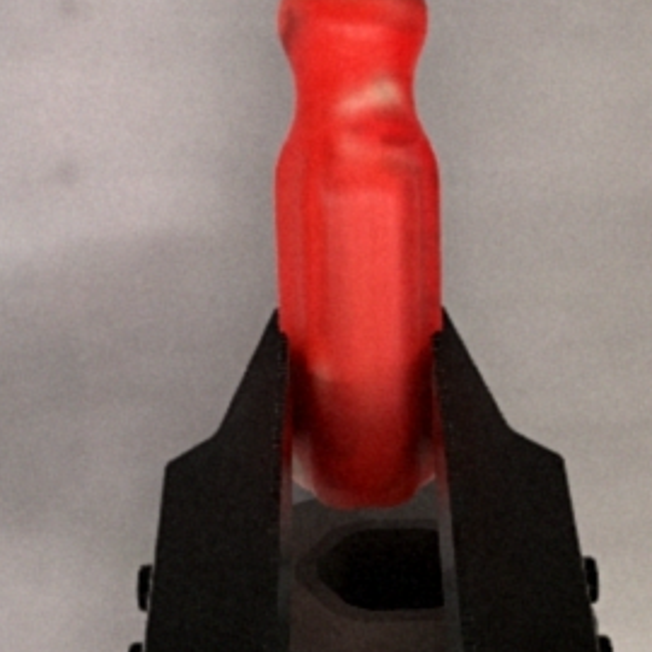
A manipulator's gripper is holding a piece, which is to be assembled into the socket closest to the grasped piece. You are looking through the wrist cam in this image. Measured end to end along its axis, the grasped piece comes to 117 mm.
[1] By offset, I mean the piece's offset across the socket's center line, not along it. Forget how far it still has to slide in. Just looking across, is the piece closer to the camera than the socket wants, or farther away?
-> farther away
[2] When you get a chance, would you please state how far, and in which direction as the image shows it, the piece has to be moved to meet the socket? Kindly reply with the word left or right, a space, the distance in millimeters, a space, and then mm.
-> right 4.2 mm
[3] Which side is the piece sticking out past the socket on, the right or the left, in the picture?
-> left
